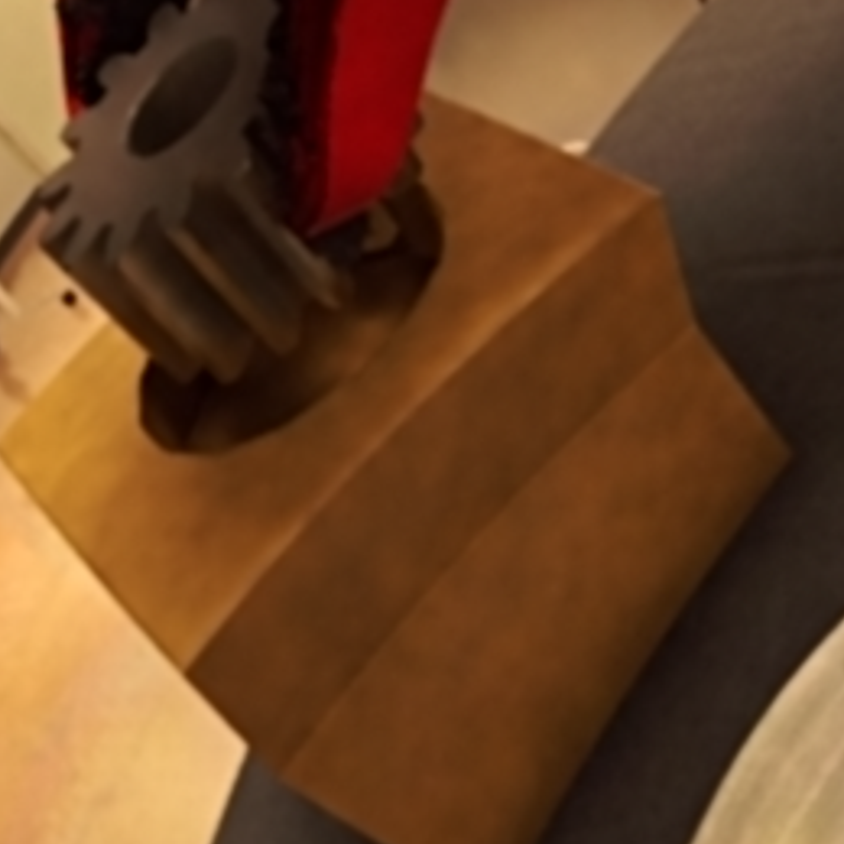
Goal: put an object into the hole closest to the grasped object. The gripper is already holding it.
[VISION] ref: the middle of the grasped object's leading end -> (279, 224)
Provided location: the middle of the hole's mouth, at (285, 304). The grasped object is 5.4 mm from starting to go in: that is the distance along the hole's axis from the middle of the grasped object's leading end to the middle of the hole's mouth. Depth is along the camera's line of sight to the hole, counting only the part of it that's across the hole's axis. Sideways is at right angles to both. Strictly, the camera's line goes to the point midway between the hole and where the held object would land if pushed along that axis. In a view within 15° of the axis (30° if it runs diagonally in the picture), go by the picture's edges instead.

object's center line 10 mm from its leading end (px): (241, 176)
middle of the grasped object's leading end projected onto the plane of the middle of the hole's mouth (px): (294, 257)
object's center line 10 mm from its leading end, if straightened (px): (250, 160)

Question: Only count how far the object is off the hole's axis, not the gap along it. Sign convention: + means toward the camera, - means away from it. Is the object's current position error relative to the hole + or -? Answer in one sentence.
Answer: The error is -.

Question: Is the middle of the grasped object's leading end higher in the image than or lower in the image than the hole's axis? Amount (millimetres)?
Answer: 3.5 mm higher

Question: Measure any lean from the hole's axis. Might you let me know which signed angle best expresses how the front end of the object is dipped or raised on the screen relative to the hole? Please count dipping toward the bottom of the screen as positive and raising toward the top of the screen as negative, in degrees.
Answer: -10°
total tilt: 14 degrees
